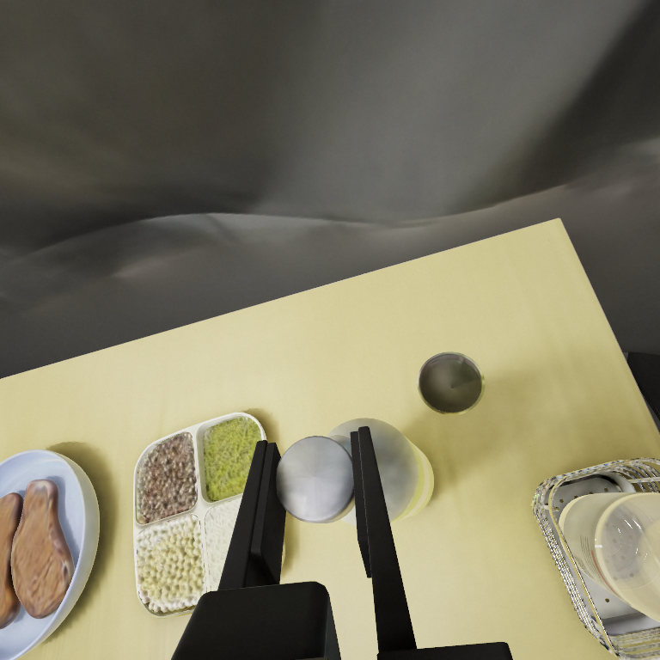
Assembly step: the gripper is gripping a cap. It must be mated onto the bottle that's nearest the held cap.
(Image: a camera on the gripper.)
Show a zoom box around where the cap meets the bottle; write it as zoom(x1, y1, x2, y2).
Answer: zoom(240, 390, 420, 570)
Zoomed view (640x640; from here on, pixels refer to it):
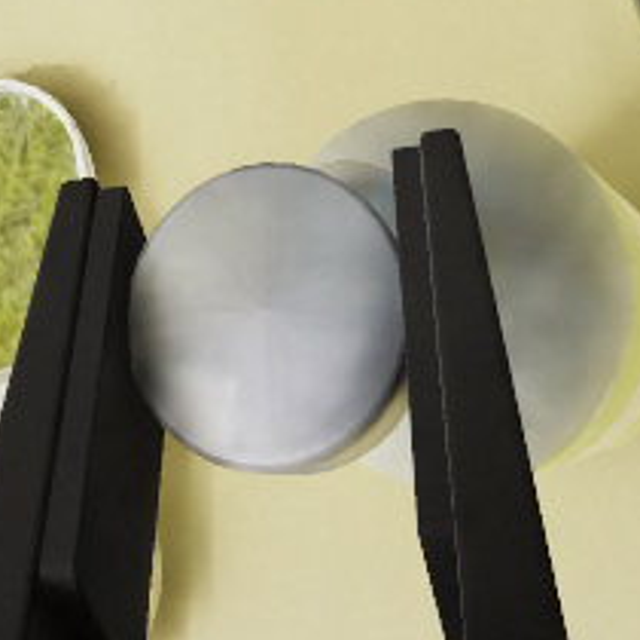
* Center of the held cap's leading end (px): (301, 331)
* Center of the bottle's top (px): (342, 259)
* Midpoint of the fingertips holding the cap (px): (277, 233)
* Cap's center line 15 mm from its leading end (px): (278, 317)
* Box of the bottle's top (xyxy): [253, 160, 436, 363]
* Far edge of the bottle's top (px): (253, 244)
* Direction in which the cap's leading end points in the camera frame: [0.14, 0.44, 0.89]
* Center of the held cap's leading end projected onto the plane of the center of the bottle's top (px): (391, 339)
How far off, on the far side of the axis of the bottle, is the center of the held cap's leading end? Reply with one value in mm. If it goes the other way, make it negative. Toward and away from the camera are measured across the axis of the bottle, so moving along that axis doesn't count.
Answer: -8.5
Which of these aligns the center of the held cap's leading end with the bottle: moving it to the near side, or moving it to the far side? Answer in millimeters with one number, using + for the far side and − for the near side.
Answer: 8.5
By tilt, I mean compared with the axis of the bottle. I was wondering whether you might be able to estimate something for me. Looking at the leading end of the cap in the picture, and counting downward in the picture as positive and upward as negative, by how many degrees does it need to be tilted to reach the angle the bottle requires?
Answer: -5.0°
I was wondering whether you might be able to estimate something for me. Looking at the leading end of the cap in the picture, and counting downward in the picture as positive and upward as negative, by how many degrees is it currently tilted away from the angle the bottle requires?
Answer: +5.0°
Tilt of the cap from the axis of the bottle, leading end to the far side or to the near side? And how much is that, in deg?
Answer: 9.0° to the far side
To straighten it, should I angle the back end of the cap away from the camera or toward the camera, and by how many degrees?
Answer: Away from the camera, 9.0 degrees
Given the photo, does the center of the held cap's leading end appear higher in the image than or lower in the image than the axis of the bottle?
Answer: Lower
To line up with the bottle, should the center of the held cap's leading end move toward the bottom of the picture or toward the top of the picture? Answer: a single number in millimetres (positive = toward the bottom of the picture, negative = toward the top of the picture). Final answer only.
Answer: -9.1
